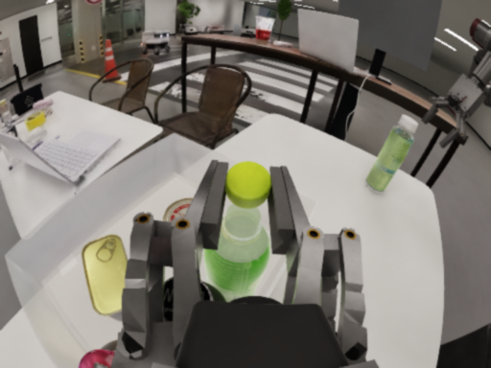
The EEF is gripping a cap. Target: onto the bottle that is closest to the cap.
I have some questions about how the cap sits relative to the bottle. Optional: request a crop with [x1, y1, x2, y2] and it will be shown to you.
[200, 140, 300, 240]
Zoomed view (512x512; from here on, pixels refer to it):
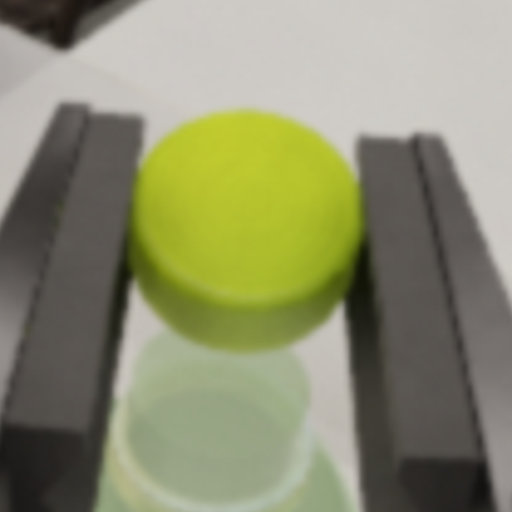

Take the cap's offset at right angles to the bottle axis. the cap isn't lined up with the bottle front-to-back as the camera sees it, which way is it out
back, away from the camera

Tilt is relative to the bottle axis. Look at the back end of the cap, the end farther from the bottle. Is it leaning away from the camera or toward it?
Toward it

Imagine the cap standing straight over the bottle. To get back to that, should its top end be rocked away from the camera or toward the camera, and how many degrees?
Away from the camera, 17 degrees.

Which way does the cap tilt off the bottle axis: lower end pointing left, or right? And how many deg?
1 degree right

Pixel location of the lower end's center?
(242, 250)

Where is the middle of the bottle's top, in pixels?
(221, 383)

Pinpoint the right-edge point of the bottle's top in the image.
(311, 398)

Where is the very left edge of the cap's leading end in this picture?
(130, 231)

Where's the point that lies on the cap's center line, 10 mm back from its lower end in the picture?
(247, 212)

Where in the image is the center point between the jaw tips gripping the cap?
(245, 186)

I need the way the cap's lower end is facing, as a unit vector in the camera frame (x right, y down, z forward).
[-0.06, 0.50, 0.86]

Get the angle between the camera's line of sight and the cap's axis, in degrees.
29

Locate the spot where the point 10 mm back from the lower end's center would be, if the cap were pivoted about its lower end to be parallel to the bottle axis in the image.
(251, 194)
